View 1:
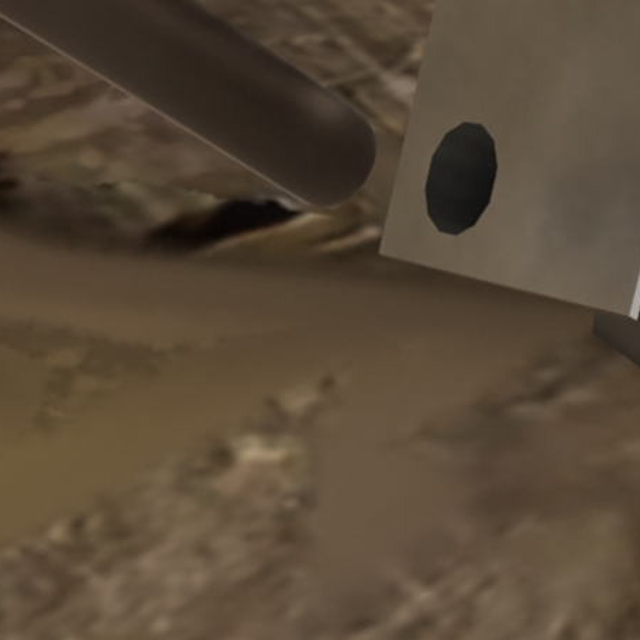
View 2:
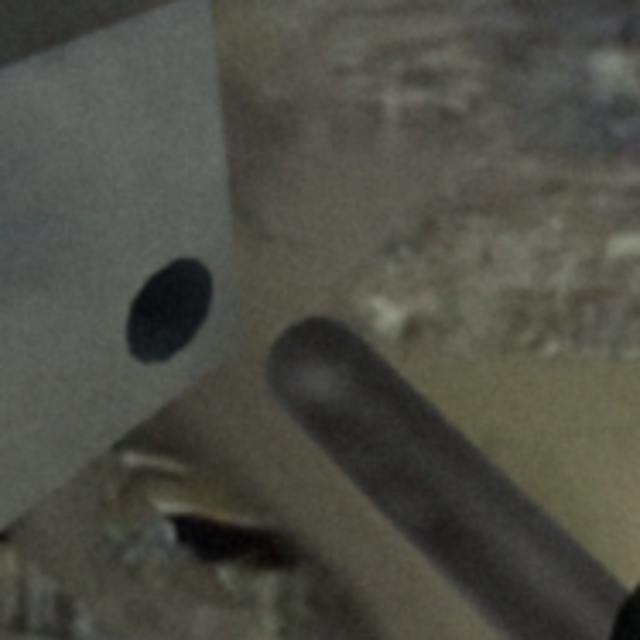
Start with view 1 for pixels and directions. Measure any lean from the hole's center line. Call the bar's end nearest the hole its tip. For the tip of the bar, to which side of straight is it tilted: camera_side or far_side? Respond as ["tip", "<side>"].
["tip", "camera_side"]
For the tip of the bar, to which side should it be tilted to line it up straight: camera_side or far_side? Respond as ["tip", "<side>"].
["tip", "far_side"]
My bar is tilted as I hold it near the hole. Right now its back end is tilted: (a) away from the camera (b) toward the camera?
a
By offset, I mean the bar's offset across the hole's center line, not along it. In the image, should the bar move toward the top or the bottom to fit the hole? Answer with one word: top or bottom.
top
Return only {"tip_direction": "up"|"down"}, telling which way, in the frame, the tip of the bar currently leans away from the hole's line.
{"tip_direction": "down"}
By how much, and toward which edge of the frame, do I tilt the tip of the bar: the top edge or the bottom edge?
13.8° toward the top edge
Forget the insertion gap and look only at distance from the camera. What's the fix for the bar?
Move it away from the camera.
